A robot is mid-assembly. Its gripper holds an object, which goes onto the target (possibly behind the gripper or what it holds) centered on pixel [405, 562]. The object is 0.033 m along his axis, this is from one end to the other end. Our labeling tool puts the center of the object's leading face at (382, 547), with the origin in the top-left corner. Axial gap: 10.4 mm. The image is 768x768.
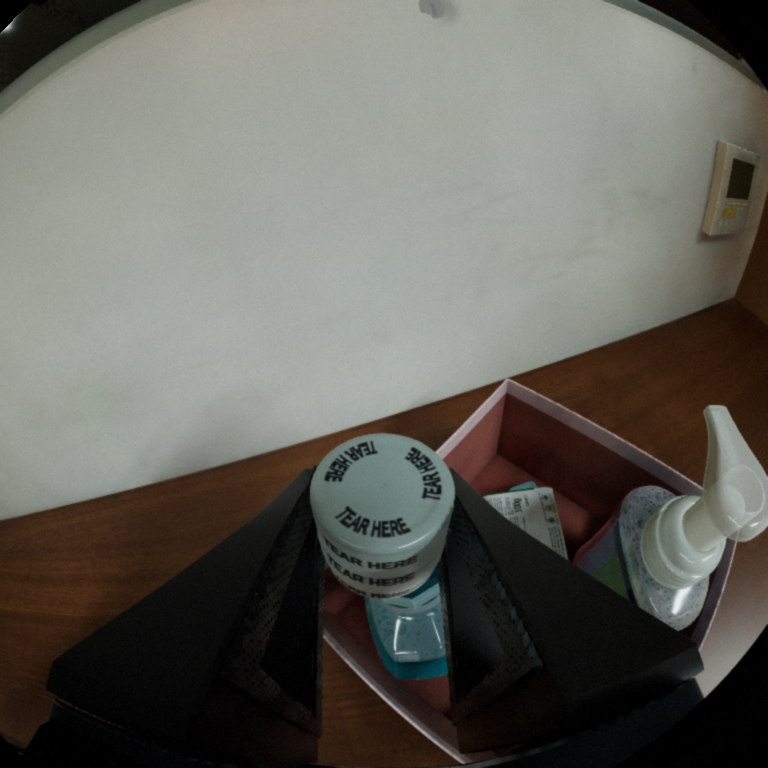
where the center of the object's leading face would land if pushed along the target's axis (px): (387, 557)
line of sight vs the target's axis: 17°
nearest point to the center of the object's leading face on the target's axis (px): (402, 552)
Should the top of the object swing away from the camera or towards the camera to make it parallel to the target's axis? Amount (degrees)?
2° towards
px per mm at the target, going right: 3.3
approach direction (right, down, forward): [0.14, 0.70, 0.70]
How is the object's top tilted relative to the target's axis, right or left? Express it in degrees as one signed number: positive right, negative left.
10
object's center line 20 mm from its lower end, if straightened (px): (370, 520)
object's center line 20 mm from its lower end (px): (382, 513)
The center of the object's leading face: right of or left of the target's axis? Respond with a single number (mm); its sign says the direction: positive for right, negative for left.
-4.6
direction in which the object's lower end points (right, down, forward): [0.00, 0.77, 0.64]
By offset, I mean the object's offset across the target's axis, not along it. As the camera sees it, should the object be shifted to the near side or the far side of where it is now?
the near side
